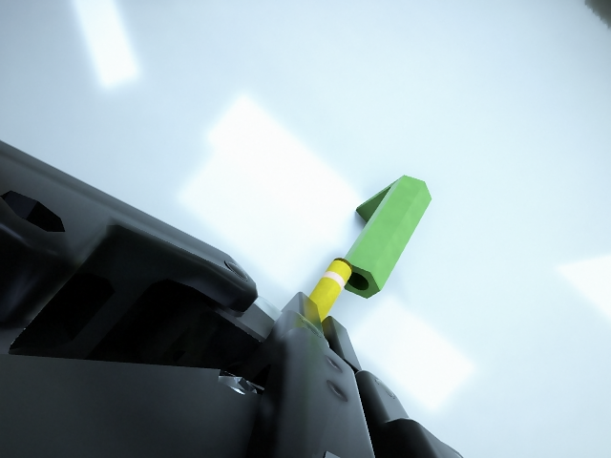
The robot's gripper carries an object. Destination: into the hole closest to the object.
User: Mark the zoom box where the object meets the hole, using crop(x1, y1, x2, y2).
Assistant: crop(280, 200, 400, 320)
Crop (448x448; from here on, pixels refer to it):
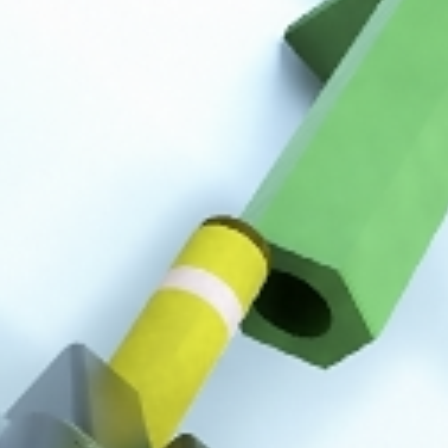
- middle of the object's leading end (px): x=236, y=244
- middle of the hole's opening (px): x=289, y=304
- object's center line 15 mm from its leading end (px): x=166, y=357
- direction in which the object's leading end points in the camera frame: [0.46, -0.59, 0.66]
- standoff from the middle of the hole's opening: 2.4 mm
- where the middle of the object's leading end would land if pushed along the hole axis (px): x=247, y=227
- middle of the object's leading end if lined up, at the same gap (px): x=278, y=321

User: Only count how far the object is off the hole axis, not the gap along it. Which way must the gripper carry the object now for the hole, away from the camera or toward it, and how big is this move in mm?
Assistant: Away from the camera, 6.7 mm.

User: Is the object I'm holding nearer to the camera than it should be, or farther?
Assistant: It's nearer than it should be.

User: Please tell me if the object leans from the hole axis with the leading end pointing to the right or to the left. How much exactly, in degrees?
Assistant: left, 1.0°

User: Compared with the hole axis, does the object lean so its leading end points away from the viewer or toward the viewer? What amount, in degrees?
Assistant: away, 4.1°

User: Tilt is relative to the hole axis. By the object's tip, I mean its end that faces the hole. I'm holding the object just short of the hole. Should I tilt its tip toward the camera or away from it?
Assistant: Toward the camera.
